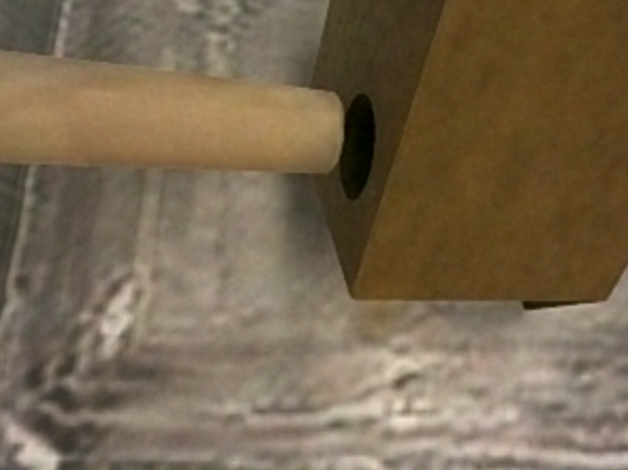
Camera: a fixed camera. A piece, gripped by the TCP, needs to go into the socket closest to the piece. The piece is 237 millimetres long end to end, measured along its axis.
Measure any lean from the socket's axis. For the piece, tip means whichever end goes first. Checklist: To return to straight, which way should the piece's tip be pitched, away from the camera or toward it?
The tip should be pitched 4.3° away from the camera.
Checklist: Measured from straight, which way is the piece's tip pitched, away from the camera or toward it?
The tip is pitched 4.3° toward the camera.
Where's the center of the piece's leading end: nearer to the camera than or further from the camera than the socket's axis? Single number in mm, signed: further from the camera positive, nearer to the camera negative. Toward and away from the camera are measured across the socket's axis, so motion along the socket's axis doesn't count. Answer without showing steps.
1
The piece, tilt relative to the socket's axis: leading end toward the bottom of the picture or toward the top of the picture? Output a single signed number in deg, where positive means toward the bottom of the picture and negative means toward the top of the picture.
-1.4
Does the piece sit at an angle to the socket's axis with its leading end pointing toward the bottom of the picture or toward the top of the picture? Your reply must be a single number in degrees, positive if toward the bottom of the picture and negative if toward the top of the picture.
-1.4
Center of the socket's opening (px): (355, 146)
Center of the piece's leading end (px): (336, 133)
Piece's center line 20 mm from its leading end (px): (190, 121)
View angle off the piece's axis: 77.5°
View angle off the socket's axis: 71.1°
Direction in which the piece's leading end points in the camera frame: [0.96, 0.08, 0.27]
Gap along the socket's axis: 3 mm
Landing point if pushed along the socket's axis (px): (355, 135)
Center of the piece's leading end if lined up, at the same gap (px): (336, 144)
